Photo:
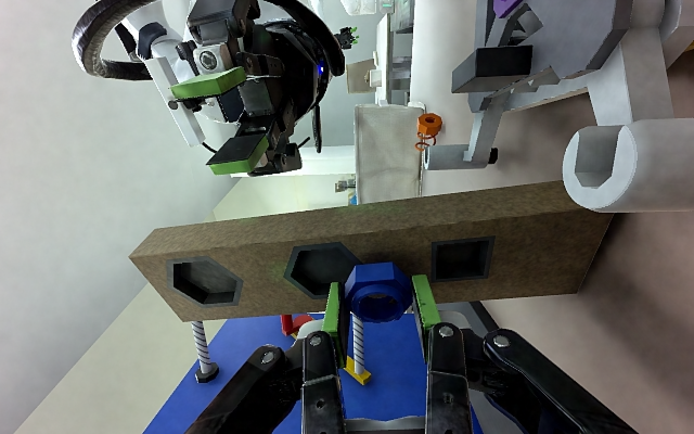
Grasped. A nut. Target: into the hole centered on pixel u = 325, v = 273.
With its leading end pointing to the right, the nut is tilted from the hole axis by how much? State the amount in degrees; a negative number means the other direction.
0.3

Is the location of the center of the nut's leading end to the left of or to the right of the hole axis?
Right

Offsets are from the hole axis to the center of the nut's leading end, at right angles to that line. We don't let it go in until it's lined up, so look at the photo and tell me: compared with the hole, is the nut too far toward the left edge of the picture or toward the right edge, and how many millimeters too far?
Toward the right edge, 31 mm

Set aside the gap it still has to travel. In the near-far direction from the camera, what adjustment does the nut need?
Move it farther from the camera.
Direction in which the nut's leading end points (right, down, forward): [0.04, -0.57, 0.82]
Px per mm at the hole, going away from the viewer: 1.1
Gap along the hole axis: 1.1 cm
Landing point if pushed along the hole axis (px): x=376, y=270
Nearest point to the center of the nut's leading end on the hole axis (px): x=323, y=287
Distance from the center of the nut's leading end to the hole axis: 3.1 cm
